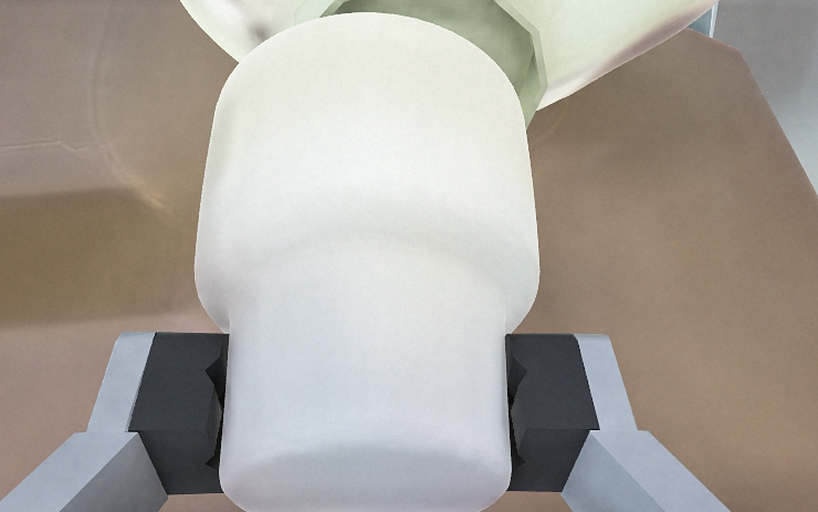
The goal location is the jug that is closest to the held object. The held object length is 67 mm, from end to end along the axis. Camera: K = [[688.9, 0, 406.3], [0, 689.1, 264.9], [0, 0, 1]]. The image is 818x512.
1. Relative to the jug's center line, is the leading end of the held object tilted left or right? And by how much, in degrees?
Right, 2 degrees
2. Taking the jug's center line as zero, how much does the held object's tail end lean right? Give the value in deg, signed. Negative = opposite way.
-2
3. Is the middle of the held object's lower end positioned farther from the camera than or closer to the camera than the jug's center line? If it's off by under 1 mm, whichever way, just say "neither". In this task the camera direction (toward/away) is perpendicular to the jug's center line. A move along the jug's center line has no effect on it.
Farther
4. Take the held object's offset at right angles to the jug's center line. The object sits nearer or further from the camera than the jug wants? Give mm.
Further, 2.2 mm.
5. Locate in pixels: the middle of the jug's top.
(417, 94)
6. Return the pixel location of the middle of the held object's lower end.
(371, 141)
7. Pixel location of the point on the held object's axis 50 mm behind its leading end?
(367, 379)
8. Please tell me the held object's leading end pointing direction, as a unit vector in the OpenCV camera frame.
[-0.02, -0.81, 0.59]
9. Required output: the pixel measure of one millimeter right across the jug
5.1
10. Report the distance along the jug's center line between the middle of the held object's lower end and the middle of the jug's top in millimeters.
10.0 mm
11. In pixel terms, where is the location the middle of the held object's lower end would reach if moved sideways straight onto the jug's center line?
(420, 129)
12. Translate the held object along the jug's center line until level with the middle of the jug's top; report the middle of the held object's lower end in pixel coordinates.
(369, 105)
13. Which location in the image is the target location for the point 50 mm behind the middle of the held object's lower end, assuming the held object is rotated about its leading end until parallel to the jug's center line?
(379, 379)
